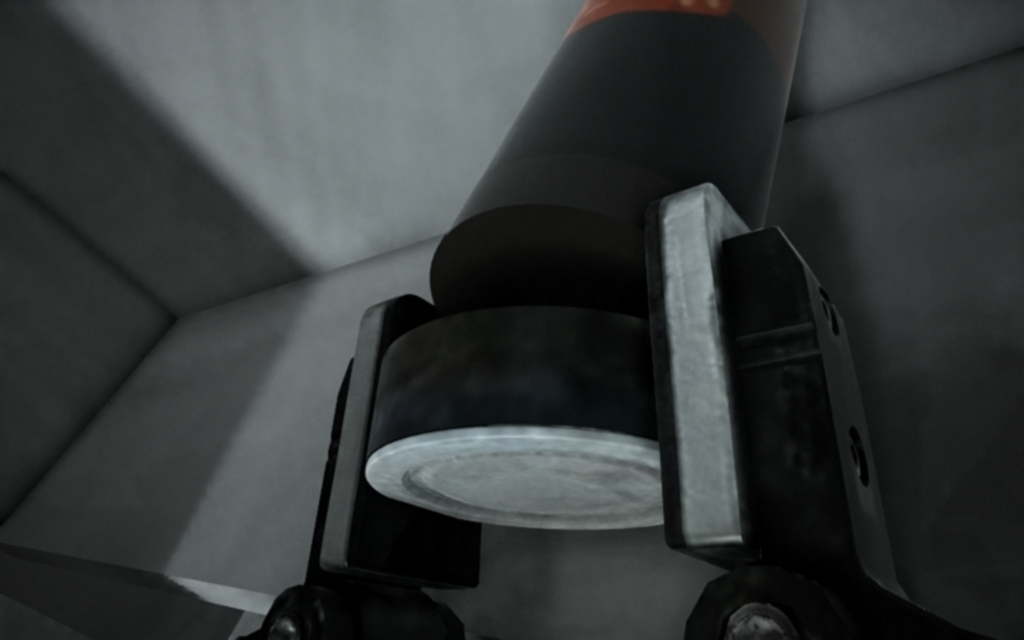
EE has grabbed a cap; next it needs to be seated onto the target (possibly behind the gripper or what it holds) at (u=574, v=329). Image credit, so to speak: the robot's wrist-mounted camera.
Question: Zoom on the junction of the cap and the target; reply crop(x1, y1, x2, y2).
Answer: crop(280, 90, 830, 640)
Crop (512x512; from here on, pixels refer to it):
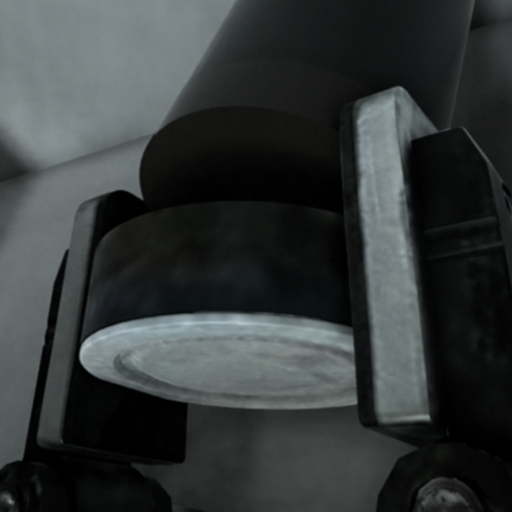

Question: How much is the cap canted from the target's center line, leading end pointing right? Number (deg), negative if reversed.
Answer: -18

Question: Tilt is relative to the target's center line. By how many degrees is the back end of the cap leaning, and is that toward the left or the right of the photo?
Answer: 18°, toward the right.

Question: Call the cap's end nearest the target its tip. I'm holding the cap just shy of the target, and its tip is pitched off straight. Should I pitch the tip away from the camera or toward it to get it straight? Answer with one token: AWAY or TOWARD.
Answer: AWAY

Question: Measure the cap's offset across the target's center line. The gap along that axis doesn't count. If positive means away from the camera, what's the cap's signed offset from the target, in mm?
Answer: +1.0 mm

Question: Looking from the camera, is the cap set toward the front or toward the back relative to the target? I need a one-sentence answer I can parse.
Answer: It is set toward the back.

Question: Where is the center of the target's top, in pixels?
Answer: [274, 222]

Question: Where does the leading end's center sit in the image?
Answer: [250, 275]

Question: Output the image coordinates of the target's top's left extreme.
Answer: [137, 169]

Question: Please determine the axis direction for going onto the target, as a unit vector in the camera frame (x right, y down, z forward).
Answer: [0.34, -0.73, 0.59]

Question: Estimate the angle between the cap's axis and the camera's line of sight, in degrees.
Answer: 68°

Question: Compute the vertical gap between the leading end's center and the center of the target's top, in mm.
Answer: 8.7 mm

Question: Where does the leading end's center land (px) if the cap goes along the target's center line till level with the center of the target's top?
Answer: [270, 226]
